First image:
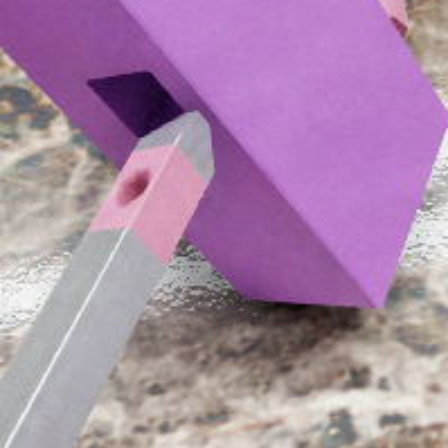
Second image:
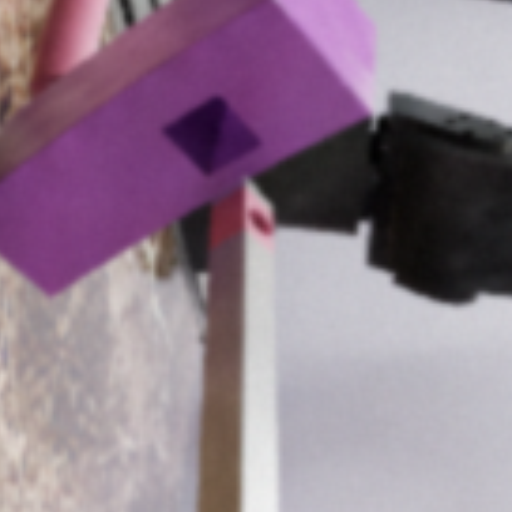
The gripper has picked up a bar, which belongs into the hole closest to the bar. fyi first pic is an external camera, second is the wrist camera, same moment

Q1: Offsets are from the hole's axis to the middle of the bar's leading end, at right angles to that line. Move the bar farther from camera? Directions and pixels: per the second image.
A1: No
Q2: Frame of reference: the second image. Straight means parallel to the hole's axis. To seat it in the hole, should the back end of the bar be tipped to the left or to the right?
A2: left
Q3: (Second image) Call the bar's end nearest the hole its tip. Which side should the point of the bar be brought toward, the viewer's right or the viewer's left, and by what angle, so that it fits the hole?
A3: The viewer's right, 5°
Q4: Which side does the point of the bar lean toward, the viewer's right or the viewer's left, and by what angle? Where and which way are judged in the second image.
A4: The viewer's left, 5°
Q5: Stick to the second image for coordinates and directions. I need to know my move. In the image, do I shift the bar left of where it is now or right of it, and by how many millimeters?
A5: Left of it, 6.6 mm
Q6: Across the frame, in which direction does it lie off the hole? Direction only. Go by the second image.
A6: right
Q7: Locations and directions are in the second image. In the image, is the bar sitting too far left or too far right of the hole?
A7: Right
